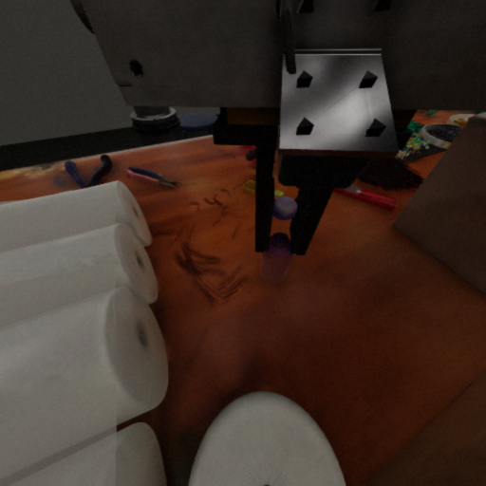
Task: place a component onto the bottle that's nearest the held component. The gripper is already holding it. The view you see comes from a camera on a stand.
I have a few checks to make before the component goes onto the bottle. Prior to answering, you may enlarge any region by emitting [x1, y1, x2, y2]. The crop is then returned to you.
[230, 170, 330, 270]
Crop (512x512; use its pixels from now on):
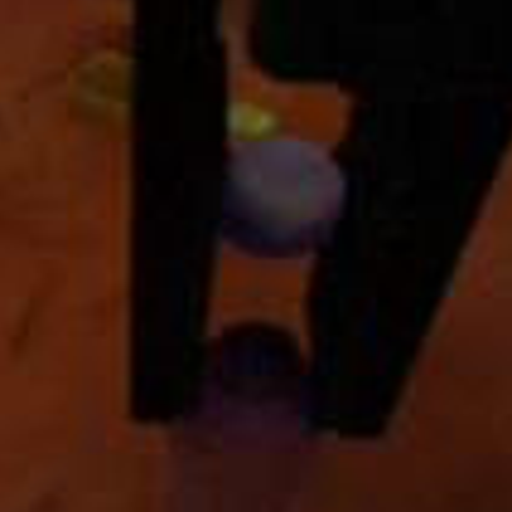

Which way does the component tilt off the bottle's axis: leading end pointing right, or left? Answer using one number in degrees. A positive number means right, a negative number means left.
-3

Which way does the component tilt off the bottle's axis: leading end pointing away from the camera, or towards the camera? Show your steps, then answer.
If it were straight, the component would be seen about 51° from end-on
It's seen about 30° from end-on
Its top leans 51 - 30 = 21° towards the camera, so its leading end points away from the camera
Answer: away

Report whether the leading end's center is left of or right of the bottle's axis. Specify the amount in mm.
left, 2.0 mm

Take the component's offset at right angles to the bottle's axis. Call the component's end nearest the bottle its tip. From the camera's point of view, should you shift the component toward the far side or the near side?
The near side

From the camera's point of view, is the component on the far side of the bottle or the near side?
The far side
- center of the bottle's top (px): (257, 351)
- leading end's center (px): (272, 211)
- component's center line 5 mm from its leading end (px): (278, 193)
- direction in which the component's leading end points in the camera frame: [0.05, 0.33, 0.94]
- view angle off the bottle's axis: 43 deg
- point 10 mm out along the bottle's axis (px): (268, 304)
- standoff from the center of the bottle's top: 17.9 mm
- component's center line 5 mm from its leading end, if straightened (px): (278, 182)
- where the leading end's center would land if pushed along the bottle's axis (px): (254, 300)
